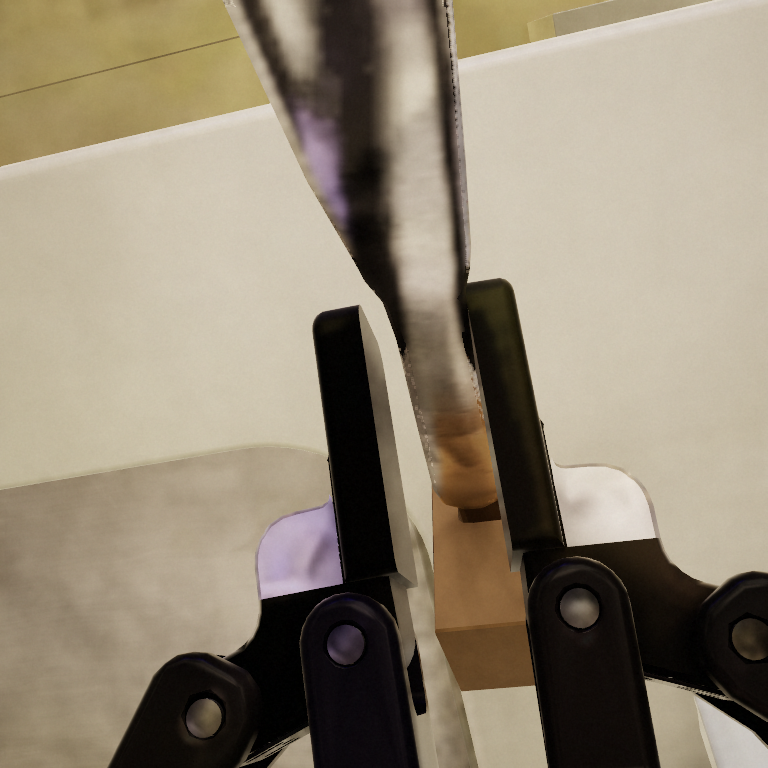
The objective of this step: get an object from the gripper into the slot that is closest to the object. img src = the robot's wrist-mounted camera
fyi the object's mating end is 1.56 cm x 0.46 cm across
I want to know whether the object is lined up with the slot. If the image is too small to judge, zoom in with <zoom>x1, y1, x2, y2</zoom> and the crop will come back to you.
<zoom>360, 300, 650, 590</zoom>
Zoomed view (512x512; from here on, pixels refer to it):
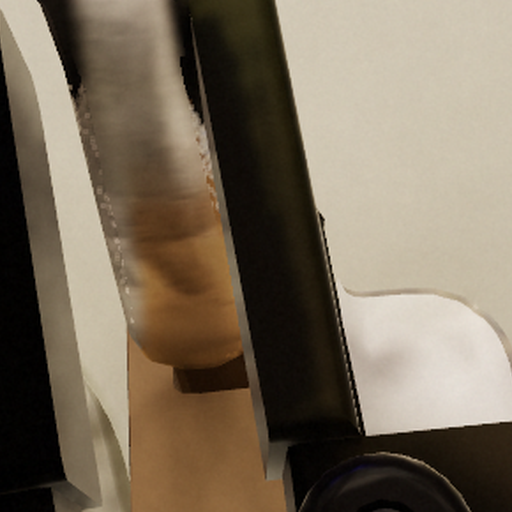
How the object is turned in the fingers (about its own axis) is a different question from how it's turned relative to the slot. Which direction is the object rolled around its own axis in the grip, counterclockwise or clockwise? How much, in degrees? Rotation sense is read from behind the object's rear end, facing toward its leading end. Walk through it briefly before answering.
Across its leading end, its midline runs from (170, 360) to (228, 355)
Square in the fingers, that would run from (170, 362) to (228, 354)
So it's rolled about 3° clockwise
So: 3° clockwise
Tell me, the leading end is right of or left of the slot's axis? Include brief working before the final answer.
Leading end at (199, 358), slot at (234, 369)
Gap along the axis ≈ 4.4 mm
Pushed straight in, it lands at (204, 374)
Its miss has a component of 30.1 px left
Scale that way ≈ 7.2 px/mm
Offset = 30.1 / 7.2 = 4.2 mm
So: left
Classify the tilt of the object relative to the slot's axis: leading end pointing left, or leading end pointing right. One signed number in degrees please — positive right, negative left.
-1
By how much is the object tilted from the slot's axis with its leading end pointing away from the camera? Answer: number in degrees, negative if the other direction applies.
19
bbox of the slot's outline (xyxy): [172, 346, 297, 393]
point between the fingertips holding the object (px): (119, 38)
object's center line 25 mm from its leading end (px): (186, 306)
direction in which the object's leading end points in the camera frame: [0.15, 0.37, 0.92]
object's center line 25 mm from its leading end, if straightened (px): (166, 251)
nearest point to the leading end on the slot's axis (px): (229, 353)
